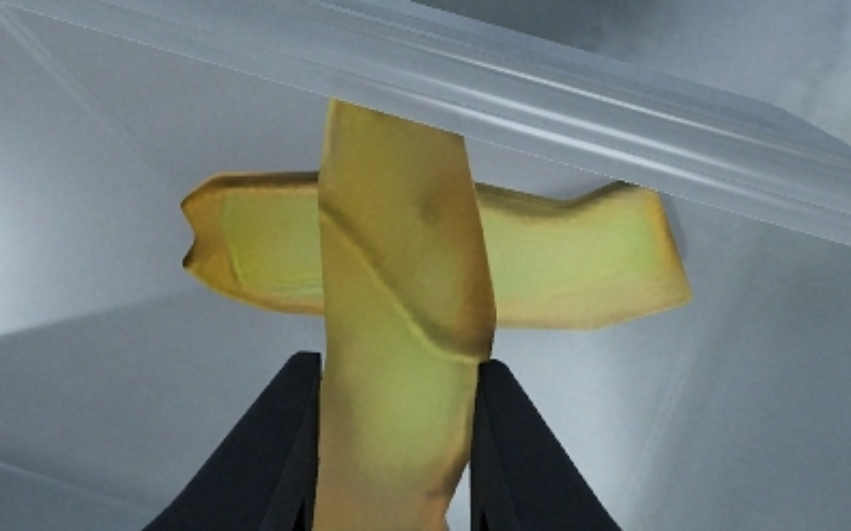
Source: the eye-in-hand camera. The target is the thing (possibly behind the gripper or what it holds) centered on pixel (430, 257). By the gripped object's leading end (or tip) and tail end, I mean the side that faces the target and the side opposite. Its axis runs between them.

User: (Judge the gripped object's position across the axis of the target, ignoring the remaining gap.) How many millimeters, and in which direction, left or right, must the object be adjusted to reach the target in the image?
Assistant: 1 mm, right
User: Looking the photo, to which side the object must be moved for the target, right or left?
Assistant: Right
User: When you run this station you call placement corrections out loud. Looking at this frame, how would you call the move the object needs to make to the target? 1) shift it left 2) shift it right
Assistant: 2
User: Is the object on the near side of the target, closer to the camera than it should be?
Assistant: Yes
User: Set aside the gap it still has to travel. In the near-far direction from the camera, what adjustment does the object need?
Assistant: Move it farther from the camera.
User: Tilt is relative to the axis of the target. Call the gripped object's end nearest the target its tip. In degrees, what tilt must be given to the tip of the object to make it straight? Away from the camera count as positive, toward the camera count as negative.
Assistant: +6°
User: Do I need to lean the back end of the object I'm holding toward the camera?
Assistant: Yes.
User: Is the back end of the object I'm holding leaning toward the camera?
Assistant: No.
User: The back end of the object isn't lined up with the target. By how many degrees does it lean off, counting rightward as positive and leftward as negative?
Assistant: +7°
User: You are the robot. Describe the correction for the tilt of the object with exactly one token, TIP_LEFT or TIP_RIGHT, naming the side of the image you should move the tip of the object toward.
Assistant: TIP_RIGHT
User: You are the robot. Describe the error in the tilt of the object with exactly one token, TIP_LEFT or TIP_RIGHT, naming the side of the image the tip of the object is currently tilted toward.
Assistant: TIP_LEFT
